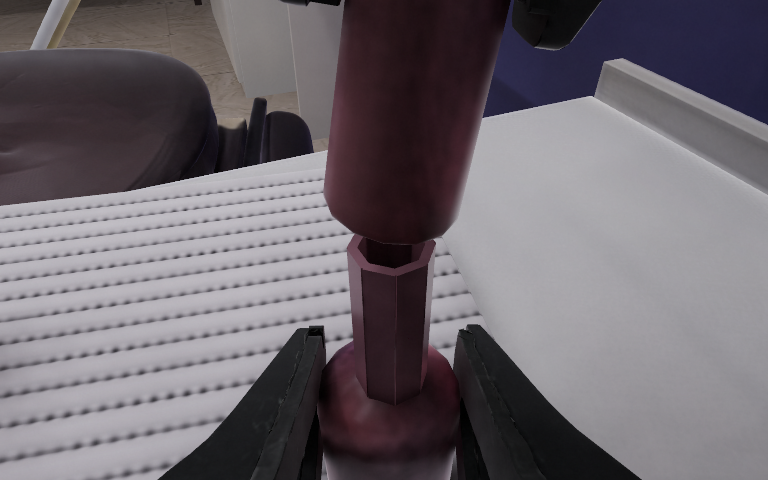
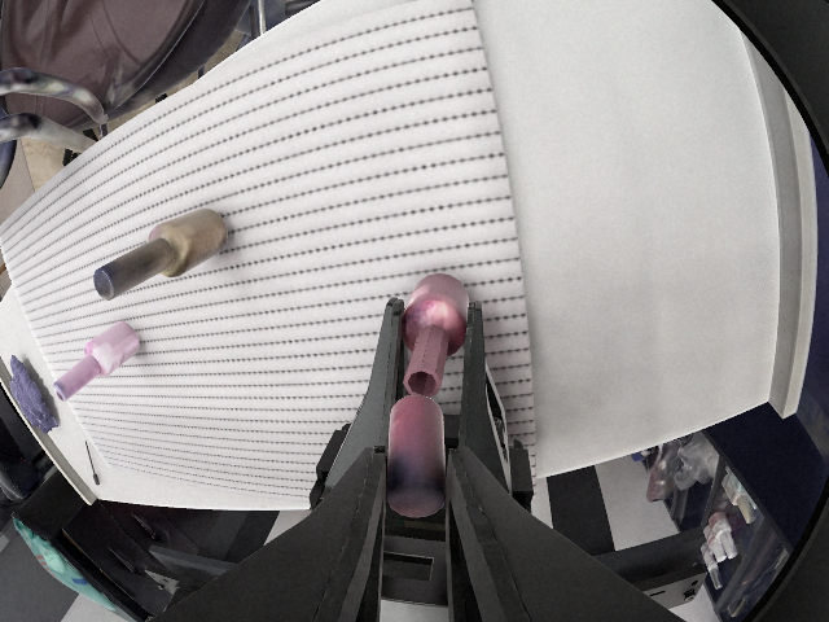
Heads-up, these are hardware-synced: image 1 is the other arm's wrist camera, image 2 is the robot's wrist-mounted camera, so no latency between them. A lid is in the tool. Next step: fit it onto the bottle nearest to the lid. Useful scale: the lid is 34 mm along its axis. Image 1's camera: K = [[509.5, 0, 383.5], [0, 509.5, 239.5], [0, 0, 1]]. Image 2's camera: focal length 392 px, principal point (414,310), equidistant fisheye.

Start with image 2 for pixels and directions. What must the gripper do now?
Tilt the lid's back end 8 deg to the left and 3 deg further from the camera, pivoting on its leading end. Shift the lid 4.8 mm nearer to the camera. Then slide it straight on.
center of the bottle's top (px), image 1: (391,245)
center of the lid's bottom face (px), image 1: (390,205)
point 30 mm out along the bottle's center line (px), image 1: (394,19)
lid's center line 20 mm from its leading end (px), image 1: (421,32)
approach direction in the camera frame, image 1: [0.00, 0.77, 0.64]
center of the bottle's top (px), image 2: (422,383)
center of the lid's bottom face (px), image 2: (416,415)
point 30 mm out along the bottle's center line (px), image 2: (407,450)
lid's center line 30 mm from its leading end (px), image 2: (416,490)
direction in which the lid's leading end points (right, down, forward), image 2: [0.01, -0.39, 0.92]
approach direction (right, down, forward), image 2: [0.14, -0.42, 0.90]
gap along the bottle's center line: 10.2 mm
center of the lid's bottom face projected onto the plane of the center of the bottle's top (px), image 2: (420,395)
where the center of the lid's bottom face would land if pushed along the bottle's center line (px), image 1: (389,268)
